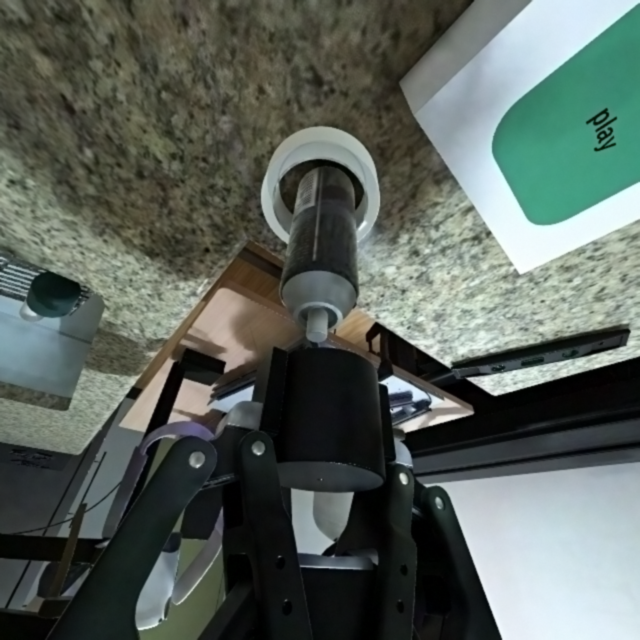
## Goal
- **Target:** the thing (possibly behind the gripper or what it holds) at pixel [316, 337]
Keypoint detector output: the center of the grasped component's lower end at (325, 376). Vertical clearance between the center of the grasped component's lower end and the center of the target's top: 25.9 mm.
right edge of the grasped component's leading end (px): (376, 380)
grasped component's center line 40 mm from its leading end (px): (321, 462)
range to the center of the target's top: 16.3 cm
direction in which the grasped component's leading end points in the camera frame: [0.06, -0.75, 0.66]
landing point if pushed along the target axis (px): (327, 334)
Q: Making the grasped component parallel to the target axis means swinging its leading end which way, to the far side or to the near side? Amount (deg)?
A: near side, 3°
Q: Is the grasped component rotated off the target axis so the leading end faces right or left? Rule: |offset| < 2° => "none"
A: none
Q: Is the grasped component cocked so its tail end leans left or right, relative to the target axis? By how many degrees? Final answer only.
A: left, 1°
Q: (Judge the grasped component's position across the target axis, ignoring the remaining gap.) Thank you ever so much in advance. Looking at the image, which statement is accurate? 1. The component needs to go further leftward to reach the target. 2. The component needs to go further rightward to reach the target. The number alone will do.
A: 1
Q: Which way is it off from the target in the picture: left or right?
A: Right
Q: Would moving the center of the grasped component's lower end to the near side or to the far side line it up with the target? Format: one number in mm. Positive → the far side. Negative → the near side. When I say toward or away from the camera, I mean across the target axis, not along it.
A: 3.4
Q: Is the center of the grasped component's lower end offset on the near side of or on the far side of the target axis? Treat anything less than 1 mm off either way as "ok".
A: near side
